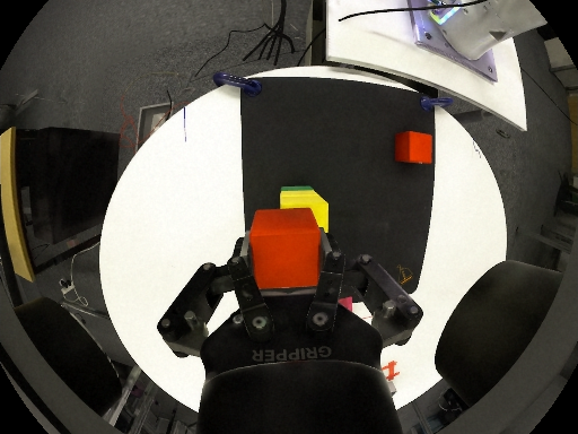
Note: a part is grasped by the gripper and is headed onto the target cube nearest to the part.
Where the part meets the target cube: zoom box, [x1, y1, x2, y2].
[210, 120, 370, 280]
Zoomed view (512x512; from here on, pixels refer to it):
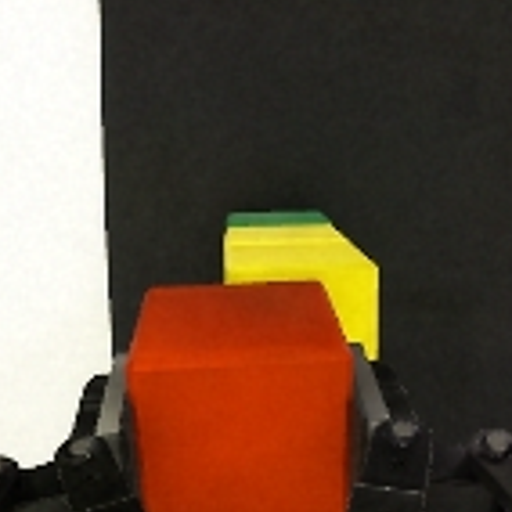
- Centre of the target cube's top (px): (304, 339)
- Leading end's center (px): (238, 362)
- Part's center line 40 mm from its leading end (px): (242, 433)
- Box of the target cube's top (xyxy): [228, 265, 378, 411]
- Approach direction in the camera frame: [-0.03, -0.24, 0.97]
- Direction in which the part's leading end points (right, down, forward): [-0.04, -0.36, 0.93]

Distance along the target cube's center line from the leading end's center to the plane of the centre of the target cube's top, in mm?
Hard to tell from this far: roughly 19 to 43 mm. A closer look would settle it.
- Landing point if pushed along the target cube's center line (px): (237, 337)

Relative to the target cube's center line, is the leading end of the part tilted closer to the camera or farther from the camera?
Closer

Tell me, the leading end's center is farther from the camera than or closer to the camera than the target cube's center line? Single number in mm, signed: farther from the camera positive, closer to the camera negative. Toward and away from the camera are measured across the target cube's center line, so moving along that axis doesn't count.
-5.7

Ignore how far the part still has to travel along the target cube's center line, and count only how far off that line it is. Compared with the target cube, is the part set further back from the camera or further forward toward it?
Further forward
